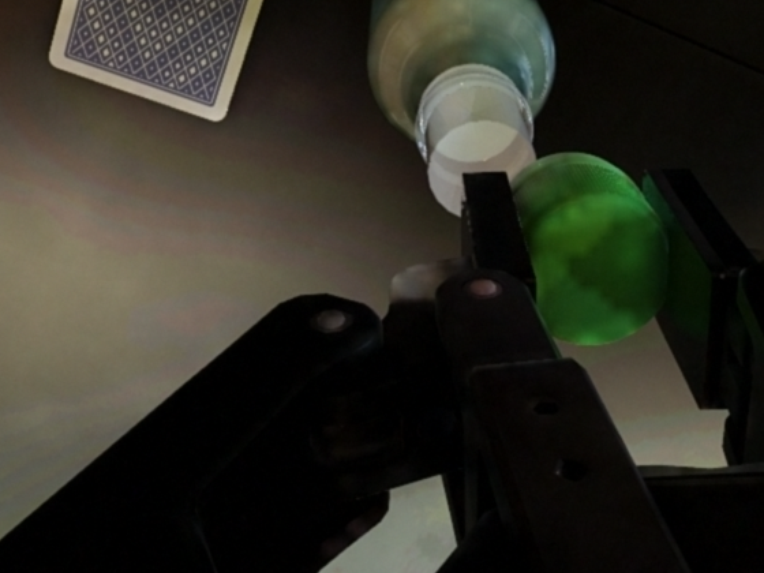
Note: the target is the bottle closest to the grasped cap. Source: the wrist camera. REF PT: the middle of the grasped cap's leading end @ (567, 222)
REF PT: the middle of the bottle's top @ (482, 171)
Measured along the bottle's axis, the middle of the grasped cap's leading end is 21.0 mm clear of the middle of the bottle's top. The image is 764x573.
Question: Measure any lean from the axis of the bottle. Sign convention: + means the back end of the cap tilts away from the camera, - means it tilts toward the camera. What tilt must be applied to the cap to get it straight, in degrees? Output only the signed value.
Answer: +7
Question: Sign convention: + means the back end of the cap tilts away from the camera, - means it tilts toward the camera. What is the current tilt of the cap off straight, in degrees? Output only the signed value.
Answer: -7
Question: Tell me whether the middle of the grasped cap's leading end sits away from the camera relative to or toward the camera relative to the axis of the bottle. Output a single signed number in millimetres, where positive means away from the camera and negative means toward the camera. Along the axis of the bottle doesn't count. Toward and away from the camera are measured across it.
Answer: 3.8
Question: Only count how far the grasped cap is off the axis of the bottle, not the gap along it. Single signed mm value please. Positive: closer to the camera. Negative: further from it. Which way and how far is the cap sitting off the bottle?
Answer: -3.8
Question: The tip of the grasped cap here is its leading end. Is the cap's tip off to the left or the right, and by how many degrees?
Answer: The left, 3°
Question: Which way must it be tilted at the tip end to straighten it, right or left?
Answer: right
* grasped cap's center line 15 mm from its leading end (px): (584, 253)
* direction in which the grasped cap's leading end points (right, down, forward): [-0.02, -0.24, 0.97]
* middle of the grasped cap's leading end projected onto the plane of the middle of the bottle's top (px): (550, 172)
